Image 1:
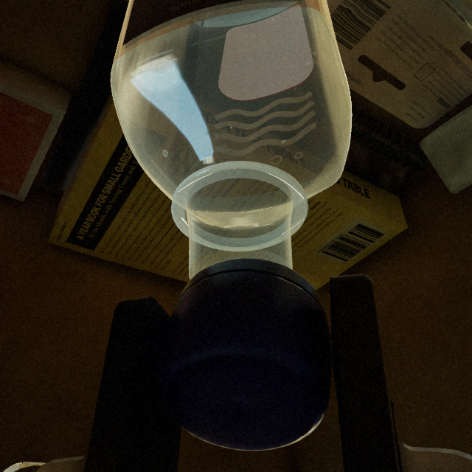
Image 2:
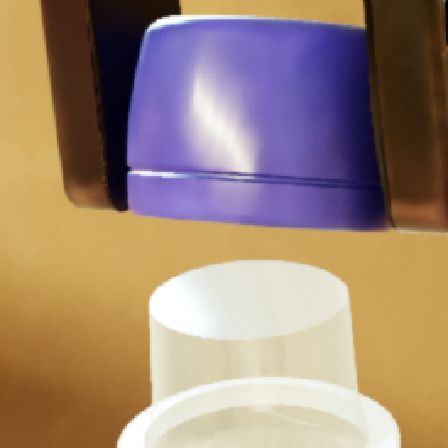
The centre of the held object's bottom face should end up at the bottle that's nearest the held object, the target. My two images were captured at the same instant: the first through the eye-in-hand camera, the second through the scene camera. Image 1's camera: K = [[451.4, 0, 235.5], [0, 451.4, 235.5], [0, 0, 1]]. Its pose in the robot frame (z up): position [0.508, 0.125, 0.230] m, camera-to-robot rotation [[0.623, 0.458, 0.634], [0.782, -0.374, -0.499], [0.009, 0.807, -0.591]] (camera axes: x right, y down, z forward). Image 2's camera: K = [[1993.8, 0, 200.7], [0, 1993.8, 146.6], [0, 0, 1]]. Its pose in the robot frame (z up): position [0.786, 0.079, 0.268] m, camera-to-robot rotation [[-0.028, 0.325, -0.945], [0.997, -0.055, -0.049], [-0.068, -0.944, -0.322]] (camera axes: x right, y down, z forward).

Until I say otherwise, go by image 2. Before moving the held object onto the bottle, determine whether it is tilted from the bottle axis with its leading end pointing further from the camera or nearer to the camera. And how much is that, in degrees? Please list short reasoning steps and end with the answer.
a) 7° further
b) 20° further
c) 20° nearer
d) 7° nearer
If it were straight, the held object would be seen about 69° from end-on
It's seen about 89° from end-on
Its rear end leans 89 - 69 = 20° further from the camera, so its leading end points nearer to the camera
Answer: c
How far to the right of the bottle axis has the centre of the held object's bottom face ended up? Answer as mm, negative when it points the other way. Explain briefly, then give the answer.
Leading end at (260, 222), bottle at (249, 297)
Gap along the axis ≈ 9.3 mm
Pushed straight on, it lands at (265, 298)
Its miss has a component of 16.5 px to the right
Scale that way ≈ 8.76 px/mm
Offset = 16.5 / 8.76 = 1.9 mm
Answer: +1.9
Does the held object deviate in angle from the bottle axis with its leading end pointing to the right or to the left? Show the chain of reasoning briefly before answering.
Leading end at (260, 222)
20 mm back along its center line: (273, 45)
If it were straight, that would be at (250, 52)
The difference has a component of 23.8 px to the right
At about 9.02 px/mm, that's 23.8 / 9.02 = 2.6 mm
Its rear end leans asin(2.6 / 20) = 7° that way, so its leading end points to the left
Answer: Left
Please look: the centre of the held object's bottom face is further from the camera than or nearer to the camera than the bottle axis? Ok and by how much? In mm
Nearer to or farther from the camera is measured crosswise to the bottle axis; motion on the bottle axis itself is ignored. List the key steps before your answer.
Image 2: leading end at (260, 222), bottle at (249, 297)
Image 1: leading end at (251, 314), bottle at (240, 277)
Let g be the gap along the axis, d the offset away from image 2's camera, and s the offset to the right in image 2
s ≈ 1.9 mm
In image 2 it looks 8.2 mm out along the axis: 0.92 g + 0.39 d = 8.2
In image 1 it looks 7.7 mm out along the axis: 0.86 g - 0.4 d - 0.32 s = 7.7
Solving: g = 9.3 mm, d = -0.8 mm
Answer: 0.8 mm nearer
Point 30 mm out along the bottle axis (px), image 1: (243, 419)
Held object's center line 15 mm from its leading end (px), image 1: (244, 372)
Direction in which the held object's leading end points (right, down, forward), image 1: [0.10, -0.55, 0.83]
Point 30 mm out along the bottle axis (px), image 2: (232, 45)
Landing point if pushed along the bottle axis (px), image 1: (249, 275)
